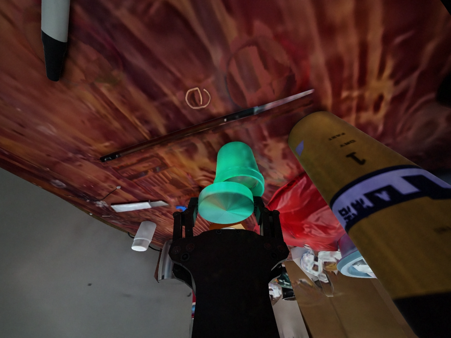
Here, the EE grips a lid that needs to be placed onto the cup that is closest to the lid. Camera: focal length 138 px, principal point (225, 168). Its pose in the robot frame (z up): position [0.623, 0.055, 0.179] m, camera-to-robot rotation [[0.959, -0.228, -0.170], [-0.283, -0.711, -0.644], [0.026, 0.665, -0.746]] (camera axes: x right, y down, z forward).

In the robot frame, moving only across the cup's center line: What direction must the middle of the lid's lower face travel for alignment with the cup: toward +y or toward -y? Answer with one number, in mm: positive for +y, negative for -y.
5
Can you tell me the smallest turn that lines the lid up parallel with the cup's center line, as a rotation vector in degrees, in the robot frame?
[-1, 0, 0]
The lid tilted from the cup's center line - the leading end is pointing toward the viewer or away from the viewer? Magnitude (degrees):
Toward, 1°
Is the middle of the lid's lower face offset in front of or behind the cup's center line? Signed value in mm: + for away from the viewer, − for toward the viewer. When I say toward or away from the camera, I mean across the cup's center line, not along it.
8
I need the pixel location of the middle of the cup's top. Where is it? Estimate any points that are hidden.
(239, 192)
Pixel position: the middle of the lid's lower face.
(225, 199)
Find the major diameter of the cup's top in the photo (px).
50 px
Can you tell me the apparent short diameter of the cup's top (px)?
31 px
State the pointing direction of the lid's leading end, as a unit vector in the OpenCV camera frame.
[-0.03, -0.67, 0.74]
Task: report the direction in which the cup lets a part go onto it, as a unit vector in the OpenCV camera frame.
[-0.03, -0.67, 0.75]
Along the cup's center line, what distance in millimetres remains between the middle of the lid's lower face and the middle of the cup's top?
4 mm
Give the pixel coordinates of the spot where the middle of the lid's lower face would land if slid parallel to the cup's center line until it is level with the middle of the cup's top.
(225, 197)
